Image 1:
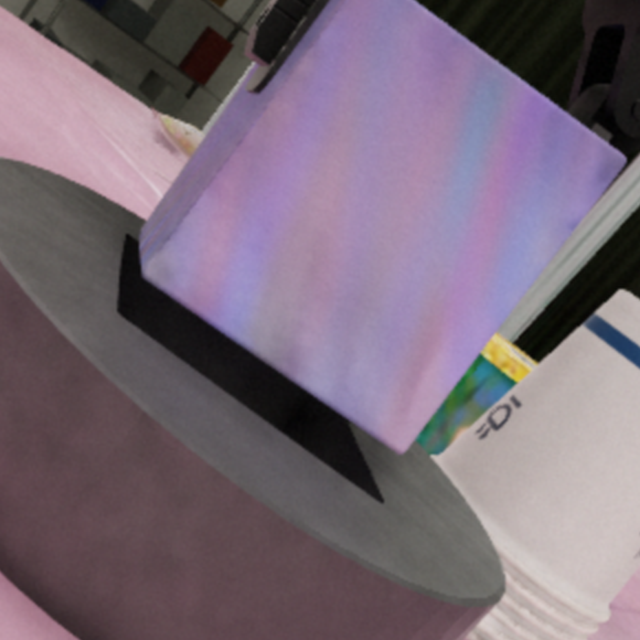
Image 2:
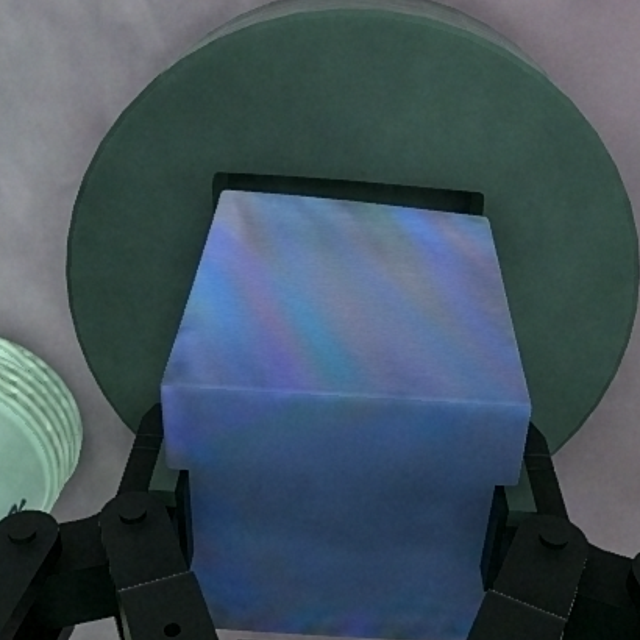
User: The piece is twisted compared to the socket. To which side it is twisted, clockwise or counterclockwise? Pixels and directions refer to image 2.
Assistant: Clockwise
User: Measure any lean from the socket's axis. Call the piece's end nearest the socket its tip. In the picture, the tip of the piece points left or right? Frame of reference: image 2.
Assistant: left
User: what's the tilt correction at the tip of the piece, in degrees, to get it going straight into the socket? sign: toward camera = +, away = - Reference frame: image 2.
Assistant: -5°
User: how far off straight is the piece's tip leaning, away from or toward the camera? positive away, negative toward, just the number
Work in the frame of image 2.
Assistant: -5°
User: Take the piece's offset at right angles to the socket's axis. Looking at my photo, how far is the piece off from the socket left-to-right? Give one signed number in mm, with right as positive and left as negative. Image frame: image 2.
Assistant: +1 mm
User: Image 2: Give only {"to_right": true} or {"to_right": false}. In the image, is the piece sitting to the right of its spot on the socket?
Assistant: {"to_right": true}
